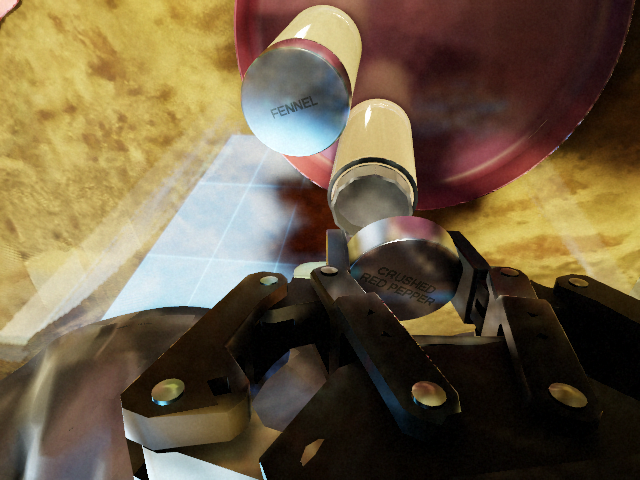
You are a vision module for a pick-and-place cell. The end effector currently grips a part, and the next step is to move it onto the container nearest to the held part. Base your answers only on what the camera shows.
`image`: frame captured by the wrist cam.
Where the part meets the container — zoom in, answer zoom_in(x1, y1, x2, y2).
zoom_in(300, 110, 520, 330)
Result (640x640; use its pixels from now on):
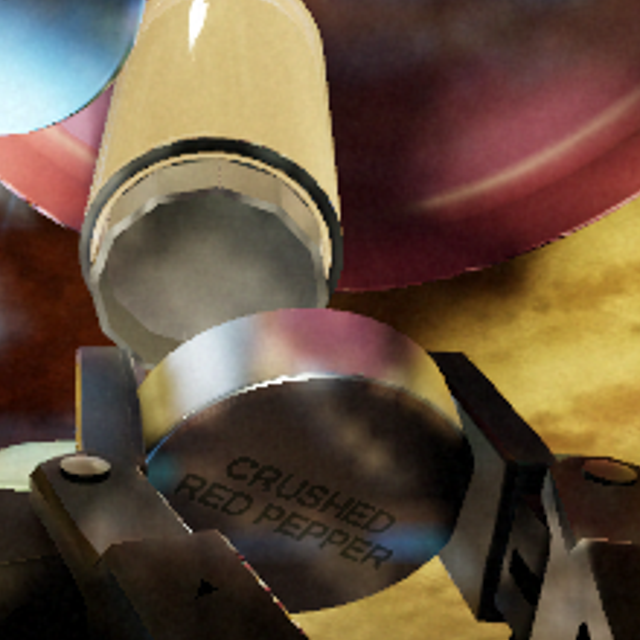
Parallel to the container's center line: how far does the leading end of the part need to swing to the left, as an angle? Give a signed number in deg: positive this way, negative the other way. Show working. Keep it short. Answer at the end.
Leading end at (283, 438)
10 mm back along its center line: (295, 492)
If it were straight, that would be at (284, 490)
The difference has a component of 11.2 px to the right
At about 8.08 px/mm, that's 11.2 / 8.08 = 1.4 mm
Its tail end leans asin(1.4 / 10) = 8° that way, so its leading end points to the left
So: -8
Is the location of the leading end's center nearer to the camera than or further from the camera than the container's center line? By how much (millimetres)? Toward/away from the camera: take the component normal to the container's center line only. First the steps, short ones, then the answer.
Leading end at (283, 438), container at (206, 292)
Gap along the axis ≈ 36.1 mm
Pushed straight on, it lands at (279, 286)
Its miss has a component of 5.7 px nearer to the camera
Scale that way ≈ 5.3 px/mm
Offset = 5.7 / 5.3 = 1.1 mm
So: nearer, 1.1 mm
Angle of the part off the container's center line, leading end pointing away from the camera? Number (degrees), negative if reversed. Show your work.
If it were straight, the part would be seen about 41° from end-on
It's seen about 44° from end-on
Its tail end leans 44 - 41 = 3° further from the camera, so its leading end points nearer to the camera
So: -3
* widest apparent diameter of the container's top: 239 px
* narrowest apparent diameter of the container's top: 196 px
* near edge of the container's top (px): (206, 186)
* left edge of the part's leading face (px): (119, 449)
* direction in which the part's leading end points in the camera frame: [-0.01, -0.65, 0.76]
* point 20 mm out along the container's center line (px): (201, 369)
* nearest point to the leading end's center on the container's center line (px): (197, 442)
